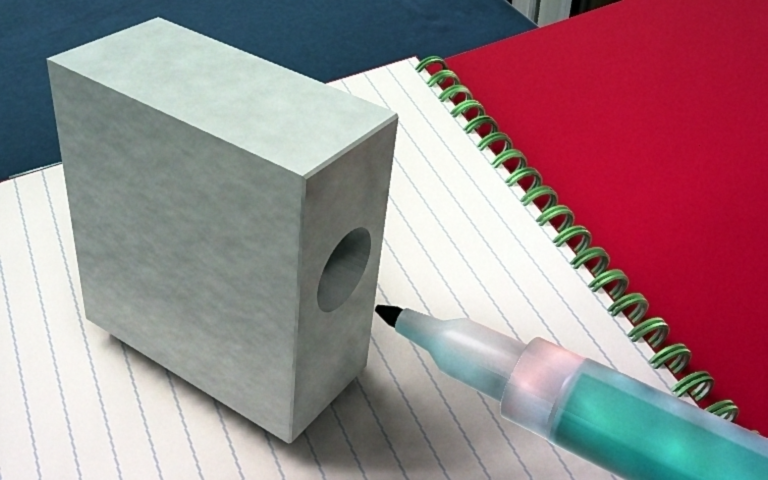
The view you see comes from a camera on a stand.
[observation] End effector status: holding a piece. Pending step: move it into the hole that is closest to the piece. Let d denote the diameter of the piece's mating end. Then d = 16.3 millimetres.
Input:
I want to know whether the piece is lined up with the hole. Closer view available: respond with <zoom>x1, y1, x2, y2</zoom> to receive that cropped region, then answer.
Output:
<zoom>230, 30, 680, 480</zoom>
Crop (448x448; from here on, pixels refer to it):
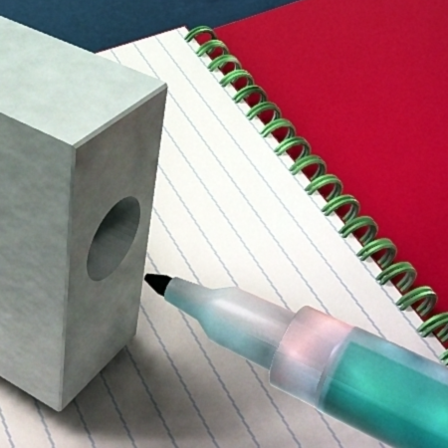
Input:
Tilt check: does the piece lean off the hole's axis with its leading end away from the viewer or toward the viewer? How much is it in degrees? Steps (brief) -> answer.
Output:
If it were straight, the piece would be seen about 69° from end-on
It's seen about 67° from end-on
Its rear end leans 69 - 67 = 2° toward the viewer, so its leading end points away from the viewer
Answer: Away, 2 degrees
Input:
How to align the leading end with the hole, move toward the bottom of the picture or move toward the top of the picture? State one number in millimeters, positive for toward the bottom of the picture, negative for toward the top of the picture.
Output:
-3.9
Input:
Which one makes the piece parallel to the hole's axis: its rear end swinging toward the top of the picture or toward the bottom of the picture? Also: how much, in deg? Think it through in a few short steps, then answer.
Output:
Leading end at (146,276)
50 mm back along its center line: (380,388)
If it were straight, that would be at (378,395)
The difference has a component of 7.2 px toward the top of the picture
At about 5.62 px/mm, that's 7.2 / 5.62 = 1.3 mm
Its rear end leans asin(1.3 / 50) = 1° that way, so its leading end points toward the bottom of the picture
Answer: Down, 1 degree
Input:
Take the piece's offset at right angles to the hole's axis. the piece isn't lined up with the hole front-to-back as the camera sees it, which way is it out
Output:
back, away from the camera
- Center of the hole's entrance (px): (114,239)
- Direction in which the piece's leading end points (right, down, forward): [-0.83, -0.36, 0.42]
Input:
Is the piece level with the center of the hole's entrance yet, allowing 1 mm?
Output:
No
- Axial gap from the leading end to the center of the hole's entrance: 6.9 mm
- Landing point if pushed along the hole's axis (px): (118,262)
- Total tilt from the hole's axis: 3 degrees
